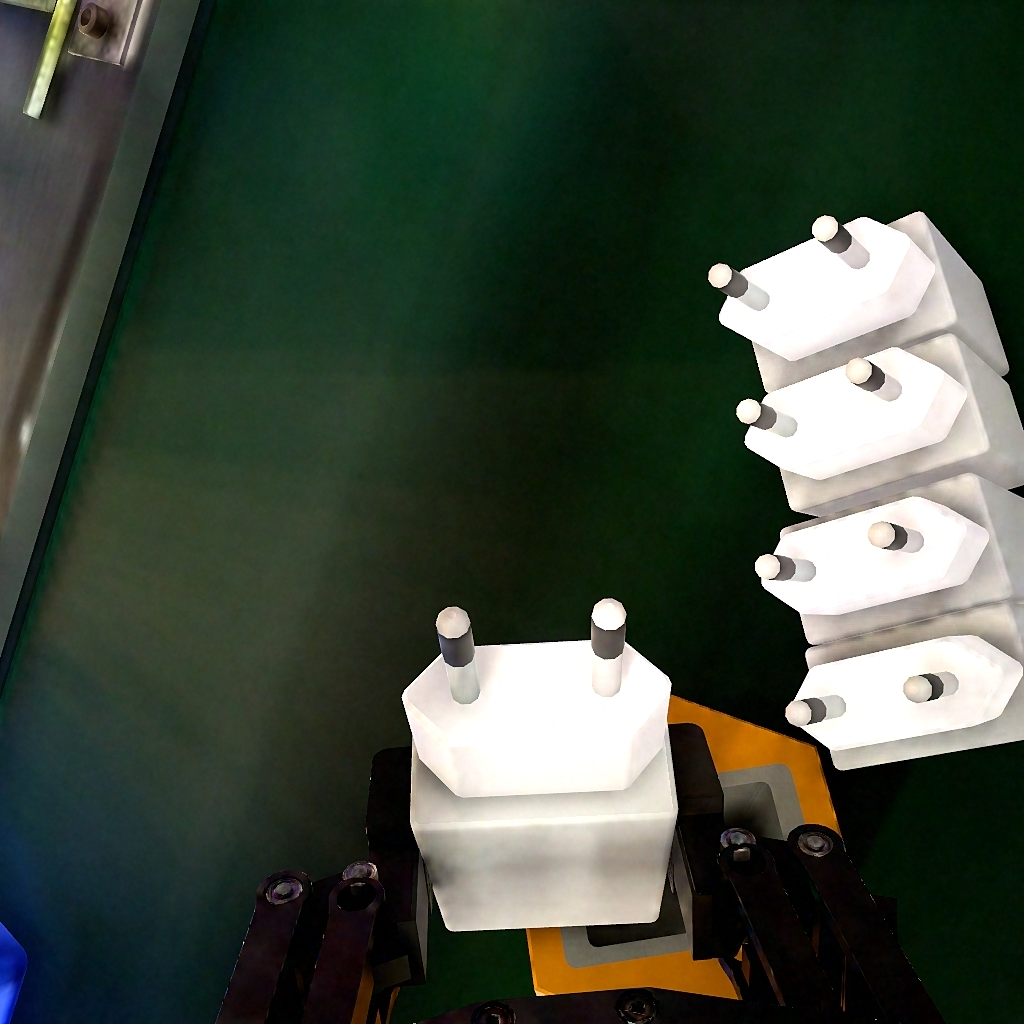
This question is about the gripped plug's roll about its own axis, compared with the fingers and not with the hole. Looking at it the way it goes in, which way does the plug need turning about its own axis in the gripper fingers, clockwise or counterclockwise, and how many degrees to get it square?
3° counterclockwise
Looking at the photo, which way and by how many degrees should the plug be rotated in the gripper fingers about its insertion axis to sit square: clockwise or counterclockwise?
counterclockwise, 3°
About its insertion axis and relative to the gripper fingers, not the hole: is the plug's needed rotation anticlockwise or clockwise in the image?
anticlockwise
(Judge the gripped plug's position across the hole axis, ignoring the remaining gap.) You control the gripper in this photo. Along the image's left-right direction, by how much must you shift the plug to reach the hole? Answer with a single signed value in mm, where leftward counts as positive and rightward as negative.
-24.0 mm
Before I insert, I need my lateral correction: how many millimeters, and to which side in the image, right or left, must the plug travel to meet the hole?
24.0 mm, right
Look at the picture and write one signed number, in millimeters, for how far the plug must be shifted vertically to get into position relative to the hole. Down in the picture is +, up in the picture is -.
-0.9 mm
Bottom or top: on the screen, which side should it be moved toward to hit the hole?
top
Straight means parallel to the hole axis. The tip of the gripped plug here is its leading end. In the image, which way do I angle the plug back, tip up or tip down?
Tip up
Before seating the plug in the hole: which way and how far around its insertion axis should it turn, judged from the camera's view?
counterclockwise 6°
